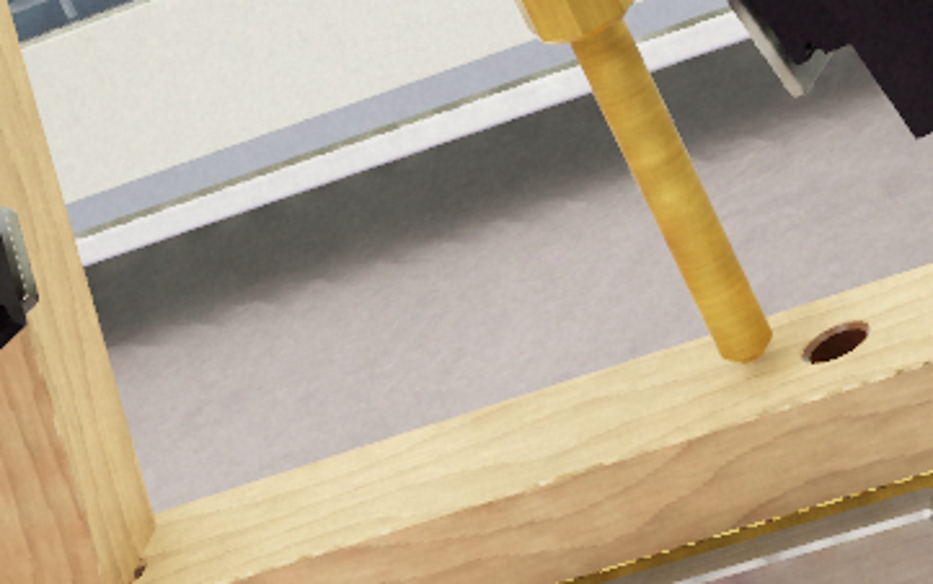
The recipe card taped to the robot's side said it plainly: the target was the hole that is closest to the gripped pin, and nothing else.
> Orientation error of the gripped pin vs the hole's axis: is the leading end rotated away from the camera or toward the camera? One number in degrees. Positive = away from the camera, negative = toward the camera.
3.2
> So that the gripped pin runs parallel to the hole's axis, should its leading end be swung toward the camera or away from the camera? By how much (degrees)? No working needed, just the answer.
Toward, 3.2°
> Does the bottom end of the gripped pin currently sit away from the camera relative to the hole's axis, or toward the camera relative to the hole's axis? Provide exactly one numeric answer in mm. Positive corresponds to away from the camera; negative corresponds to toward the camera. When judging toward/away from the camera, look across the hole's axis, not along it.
2.6
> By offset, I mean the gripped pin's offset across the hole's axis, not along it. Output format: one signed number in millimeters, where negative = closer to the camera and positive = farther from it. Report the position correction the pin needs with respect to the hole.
-2.6
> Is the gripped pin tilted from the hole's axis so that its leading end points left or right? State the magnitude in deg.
Left, 1.2°
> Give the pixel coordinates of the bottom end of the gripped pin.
(751, 354)
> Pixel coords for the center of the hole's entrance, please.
(835, 341)
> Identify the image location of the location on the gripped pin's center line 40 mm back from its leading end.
(597, 33)
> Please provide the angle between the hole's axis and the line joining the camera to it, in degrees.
65.1°
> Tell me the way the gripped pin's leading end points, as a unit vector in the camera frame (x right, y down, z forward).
[0.41, 0.80, 0.45]
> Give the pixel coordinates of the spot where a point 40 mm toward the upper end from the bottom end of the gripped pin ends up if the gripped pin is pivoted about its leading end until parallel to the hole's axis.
(587, 29)
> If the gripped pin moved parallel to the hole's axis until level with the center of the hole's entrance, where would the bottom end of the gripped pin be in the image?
(758, 367)
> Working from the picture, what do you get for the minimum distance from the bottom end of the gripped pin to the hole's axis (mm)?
8.8 mm
